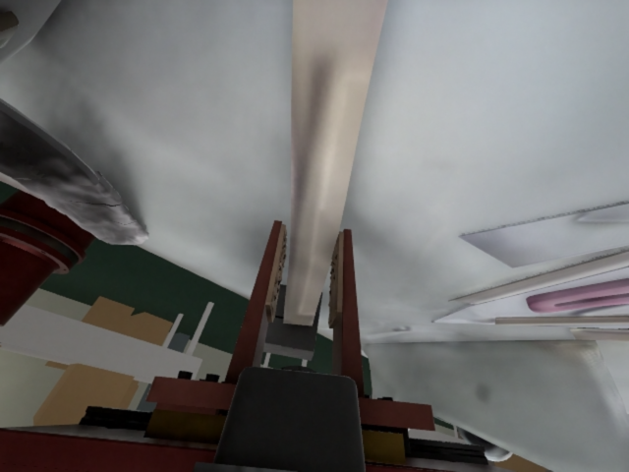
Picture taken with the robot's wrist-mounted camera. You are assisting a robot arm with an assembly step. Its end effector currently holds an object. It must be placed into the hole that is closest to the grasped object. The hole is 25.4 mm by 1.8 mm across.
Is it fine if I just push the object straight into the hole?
No. Twist the object 4° clockwise, as seen from its rear end. Shift the object 0.78 cm left and 0.43 cm to the far side. Then push it straight in.

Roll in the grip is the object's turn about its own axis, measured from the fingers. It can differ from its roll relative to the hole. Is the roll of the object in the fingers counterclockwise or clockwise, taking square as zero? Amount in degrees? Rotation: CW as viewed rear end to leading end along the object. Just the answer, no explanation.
0°
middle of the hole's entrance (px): (289, 318)
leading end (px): (297, 324)
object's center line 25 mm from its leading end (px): (299, 312)
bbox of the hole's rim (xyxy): [274, 315, 303, 322]
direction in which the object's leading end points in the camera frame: [-0.10, 0.62, 0.77]

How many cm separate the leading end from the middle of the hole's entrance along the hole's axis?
Can't tell exactly from this far: about 0.00 to 0.90 cm. A closer look would settle it.
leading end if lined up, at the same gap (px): (289, 318)
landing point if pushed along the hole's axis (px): (297, 324)
